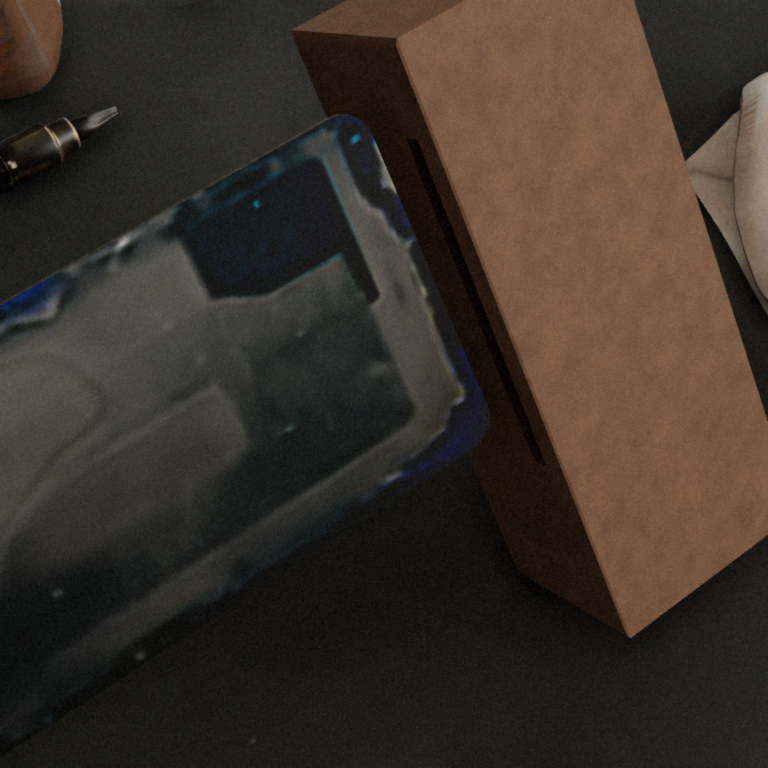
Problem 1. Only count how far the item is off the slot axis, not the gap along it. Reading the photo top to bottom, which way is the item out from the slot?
Toward the top

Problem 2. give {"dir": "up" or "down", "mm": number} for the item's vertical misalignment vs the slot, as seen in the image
{"dir": "up", "mm": 11.2}

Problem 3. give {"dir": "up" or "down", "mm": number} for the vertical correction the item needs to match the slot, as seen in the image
{"dir": "down", "mm": 11.2}

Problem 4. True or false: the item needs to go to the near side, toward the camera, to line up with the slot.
False

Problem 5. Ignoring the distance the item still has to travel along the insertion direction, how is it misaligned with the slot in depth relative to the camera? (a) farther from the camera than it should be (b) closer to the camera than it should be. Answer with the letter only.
b
